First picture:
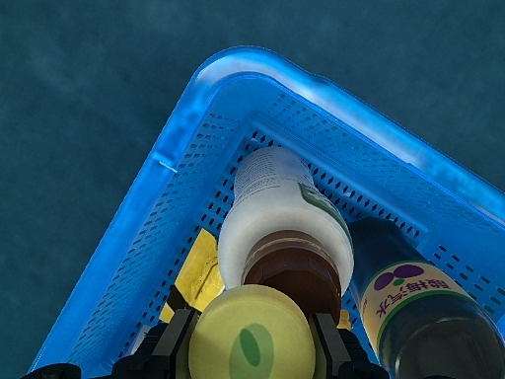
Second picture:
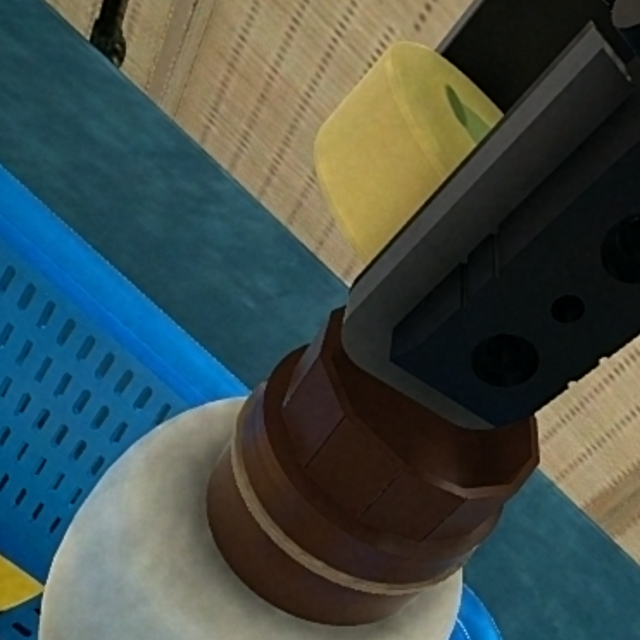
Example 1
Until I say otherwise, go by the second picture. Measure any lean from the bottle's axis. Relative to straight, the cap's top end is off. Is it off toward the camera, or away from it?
away

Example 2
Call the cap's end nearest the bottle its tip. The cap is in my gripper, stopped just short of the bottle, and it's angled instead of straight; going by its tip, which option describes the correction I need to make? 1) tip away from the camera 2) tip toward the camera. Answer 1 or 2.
1

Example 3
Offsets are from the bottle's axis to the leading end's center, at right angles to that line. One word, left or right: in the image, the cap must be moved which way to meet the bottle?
right

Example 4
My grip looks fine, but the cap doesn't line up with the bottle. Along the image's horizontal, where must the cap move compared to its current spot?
To the right of it.

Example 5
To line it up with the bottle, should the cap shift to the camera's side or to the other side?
the camera's side

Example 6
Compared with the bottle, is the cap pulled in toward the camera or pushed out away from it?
Pushed out

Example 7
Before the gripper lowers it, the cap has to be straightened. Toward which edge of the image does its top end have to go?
Left
